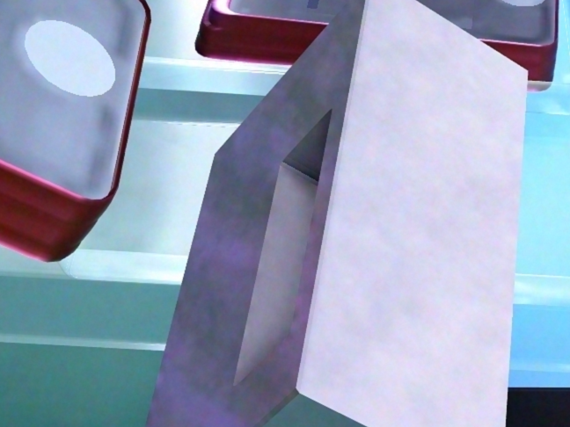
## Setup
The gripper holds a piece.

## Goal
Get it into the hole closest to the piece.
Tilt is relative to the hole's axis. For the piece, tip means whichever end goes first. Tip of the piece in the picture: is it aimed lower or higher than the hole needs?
higher
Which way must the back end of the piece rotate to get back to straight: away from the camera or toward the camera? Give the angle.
Away from the camera, 2°
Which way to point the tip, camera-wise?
Toward the camera.
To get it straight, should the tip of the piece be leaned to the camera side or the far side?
Lean it 2° to the camera side.
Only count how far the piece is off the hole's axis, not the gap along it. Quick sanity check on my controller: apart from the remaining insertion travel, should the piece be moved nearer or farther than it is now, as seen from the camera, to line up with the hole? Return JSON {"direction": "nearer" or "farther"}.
{"direction": "nearer"}
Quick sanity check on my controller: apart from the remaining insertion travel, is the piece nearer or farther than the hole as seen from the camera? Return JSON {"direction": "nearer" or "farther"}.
{"direction": "farther"}
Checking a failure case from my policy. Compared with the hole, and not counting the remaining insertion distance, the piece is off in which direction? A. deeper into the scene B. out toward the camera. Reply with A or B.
A
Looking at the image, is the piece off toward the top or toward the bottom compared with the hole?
It's off toward the top of the image.
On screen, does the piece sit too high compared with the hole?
Yes
